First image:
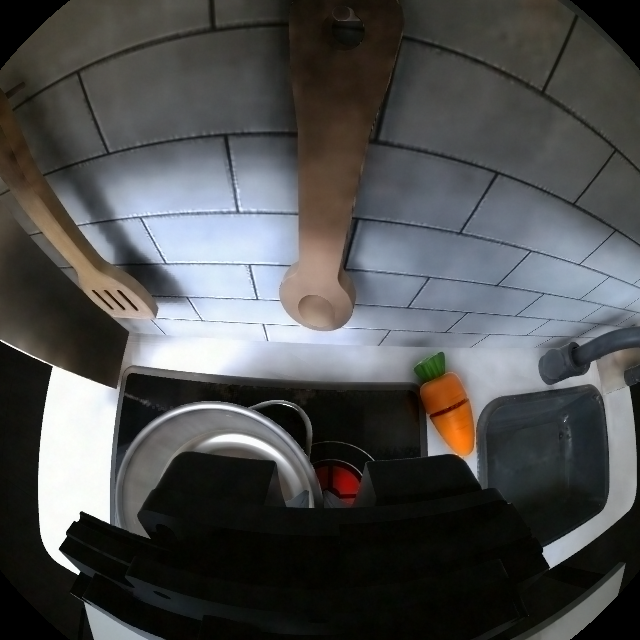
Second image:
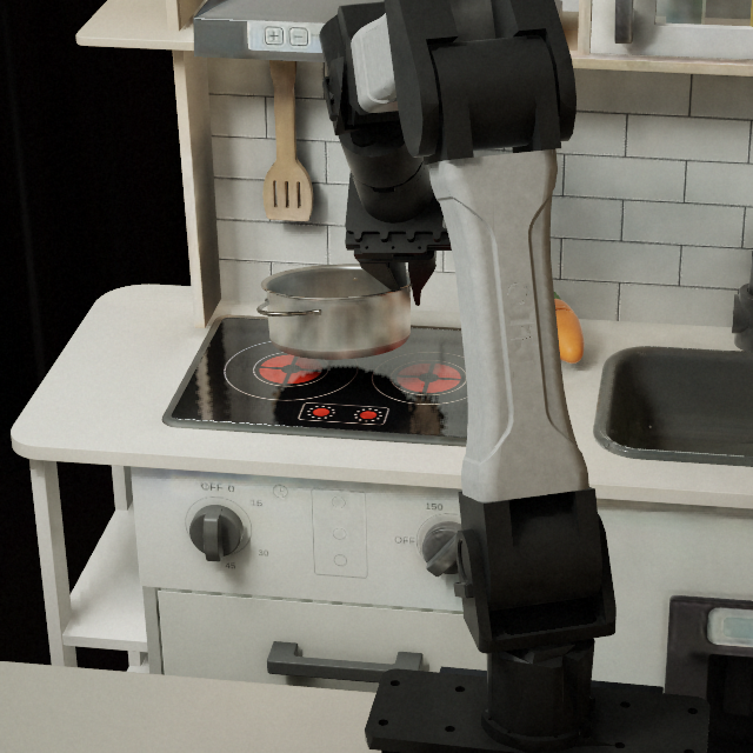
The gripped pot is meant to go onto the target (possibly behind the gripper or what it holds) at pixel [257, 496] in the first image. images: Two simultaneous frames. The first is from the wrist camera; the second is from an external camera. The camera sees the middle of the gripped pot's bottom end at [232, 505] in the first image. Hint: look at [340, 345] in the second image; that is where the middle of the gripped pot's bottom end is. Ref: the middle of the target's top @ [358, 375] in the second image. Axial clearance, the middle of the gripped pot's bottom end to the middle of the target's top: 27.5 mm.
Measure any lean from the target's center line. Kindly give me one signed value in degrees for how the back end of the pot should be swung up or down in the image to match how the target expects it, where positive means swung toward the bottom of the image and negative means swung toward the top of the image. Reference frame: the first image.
+12°
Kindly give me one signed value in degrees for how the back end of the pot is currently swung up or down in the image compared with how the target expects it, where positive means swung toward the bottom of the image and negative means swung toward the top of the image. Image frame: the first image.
-12°
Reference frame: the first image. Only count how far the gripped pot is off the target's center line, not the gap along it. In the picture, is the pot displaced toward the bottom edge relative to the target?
Yes
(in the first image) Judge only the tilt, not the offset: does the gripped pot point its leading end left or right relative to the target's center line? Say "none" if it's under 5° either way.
none
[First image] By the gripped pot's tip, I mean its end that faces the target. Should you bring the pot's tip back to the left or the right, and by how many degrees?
The left, 3°
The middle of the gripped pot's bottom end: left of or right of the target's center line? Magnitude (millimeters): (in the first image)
13.3 mm left
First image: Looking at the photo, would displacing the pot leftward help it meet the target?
No
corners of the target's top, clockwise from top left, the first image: [127, 371], [417, 389], [416, 585], [116, 557]
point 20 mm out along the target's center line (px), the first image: [253, 501]
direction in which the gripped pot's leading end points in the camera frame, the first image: [-0.02, 0.60, 0.80]
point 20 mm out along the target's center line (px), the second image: [357, 352]
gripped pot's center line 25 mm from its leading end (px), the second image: [339, 314]
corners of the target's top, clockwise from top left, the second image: [223, 316], [535, 334], [510, 440], [169, 418]
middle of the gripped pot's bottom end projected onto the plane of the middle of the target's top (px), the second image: [341, 375]
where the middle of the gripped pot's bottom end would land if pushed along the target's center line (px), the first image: [240, 498]
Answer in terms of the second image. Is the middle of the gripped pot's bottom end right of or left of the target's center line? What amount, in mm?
13.6 mm left
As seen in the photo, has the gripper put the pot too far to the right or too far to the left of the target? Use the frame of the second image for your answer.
It has put it too far to the left.
